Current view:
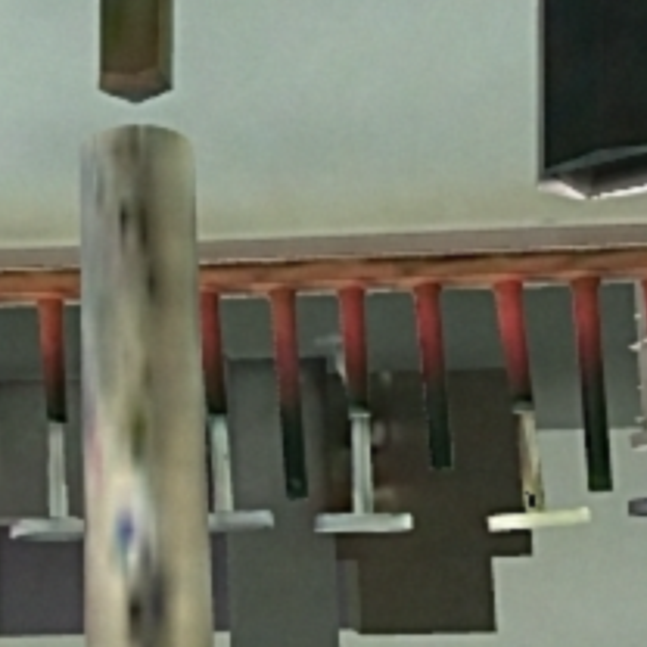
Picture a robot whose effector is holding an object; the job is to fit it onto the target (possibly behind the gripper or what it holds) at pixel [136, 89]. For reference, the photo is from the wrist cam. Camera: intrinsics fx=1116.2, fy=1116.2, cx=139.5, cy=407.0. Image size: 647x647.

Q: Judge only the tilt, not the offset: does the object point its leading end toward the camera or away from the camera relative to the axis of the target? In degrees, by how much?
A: away, 7 deg

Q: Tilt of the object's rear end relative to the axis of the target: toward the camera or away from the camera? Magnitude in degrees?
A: toward, 7 deg

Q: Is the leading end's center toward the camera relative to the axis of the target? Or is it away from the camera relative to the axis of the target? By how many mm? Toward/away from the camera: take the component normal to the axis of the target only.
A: toward, 0.5 mm

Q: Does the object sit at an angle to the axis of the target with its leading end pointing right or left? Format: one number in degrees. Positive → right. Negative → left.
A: 0

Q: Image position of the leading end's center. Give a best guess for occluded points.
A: (136, 153)

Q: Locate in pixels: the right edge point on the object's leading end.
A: (193, 151)

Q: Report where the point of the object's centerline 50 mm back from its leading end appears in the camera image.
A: (148, 623)

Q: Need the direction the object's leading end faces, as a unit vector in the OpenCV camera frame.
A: [-0.03, -0.97, 0.25]

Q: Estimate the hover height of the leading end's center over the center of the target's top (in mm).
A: 7.4 mm

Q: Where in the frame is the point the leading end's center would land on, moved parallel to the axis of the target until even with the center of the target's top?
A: (134, 87)

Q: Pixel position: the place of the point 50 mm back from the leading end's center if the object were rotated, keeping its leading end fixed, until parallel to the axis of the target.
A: (148, 623)
